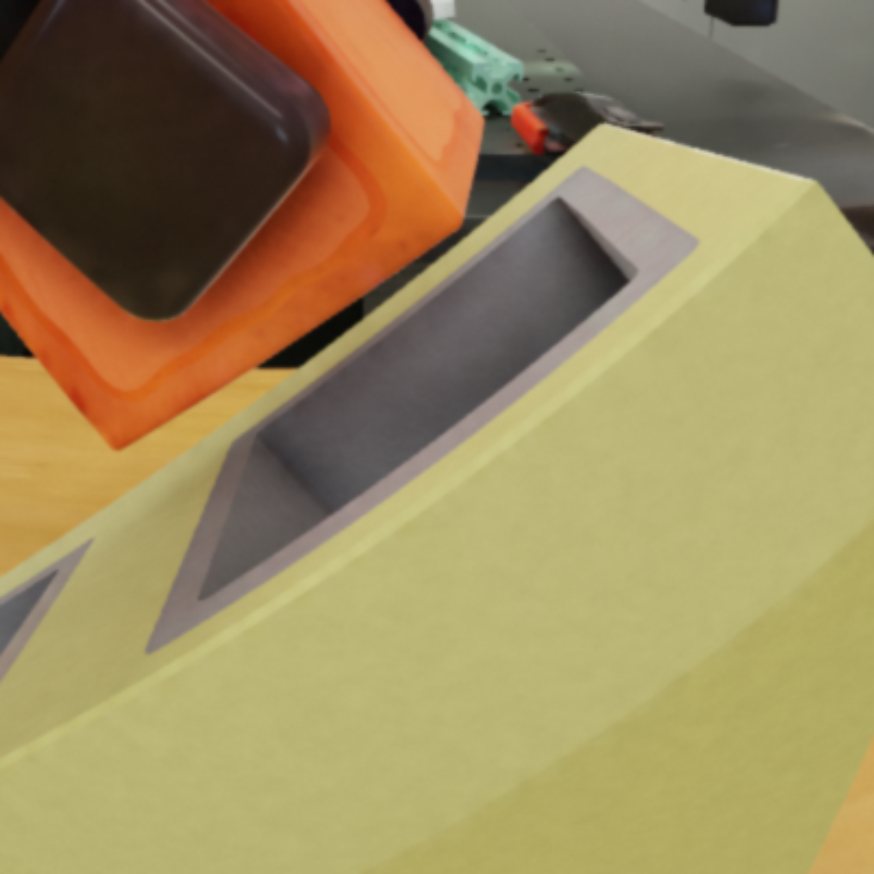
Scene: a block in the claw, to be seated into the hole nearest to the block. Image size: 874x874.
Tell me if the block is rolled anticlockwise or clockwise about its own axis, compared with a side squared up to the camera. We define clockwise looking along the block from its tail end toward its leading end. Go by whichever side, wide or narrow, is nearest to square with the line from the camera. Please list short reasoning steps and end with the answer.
Across its leading end, its midline runs from [176, 373] to [482, 161]
Square to the camera, that would run from [164, 395] to [474, 152]
So it's rolled about 20° clockwise
Answer: Clockwise

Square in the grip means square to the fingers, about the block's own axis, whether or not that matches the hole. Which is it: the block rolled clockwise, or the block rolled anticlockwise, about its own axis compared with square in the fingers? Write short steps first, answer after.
Across its leading end, its midline runs from [176, 373] to [482, 161]
Square in the fingers, that would run from [185, 362] to [479, 169]
So it's rolled about 8° anticlockwise
Answer: Anticlockwise

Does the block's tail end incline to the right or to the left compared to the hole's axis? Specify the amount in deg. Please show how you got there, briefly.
Leading end at [321, 276]
10 mm back along its center line: [256, 194]
If it were straight, that would be at [254, 195]
The difference has a component of 2.2 px to the right
At about 10.57 px/mm, that's 2.2 / 10.57 = 0.2 mm
Its tail end leans asin(0.2 / 10) = 1° that way, so its leading end points to the left
Answer: 1° right

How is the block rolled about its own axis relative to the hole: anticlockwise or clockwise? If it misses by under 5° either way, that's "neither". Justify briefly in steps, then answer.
Across its leading end, its midline runs from [176, 373] to [482, 161]
Matched to the hole, that would run from [168, 386] to [480, 154]
So it's rolled about 11° clockwise
Answer: Clockwise

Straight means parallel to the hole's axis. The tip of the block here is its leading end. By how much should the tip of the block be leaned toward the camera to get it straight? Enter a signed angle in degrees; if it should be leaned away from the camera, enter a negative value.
3°

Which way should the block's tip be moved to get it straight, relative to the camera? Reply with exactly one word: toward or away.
toward

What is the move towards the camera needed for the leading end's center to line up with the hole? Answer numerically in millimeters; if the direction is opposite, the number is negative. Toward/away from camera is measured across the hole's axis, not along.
7.2

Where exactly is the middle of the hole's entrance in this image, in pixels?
[411, 372]

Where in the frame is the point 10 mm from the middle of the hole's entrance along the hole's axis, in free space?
[339, 289]

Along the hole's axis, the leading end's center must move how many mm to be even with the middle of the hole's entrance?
11.1 mm

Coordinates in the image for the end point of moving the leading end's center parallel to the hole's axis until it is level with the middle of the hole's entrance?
[395, 362]

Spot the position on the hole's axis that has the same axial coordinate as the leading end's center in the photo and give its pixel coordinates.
[331, 280]
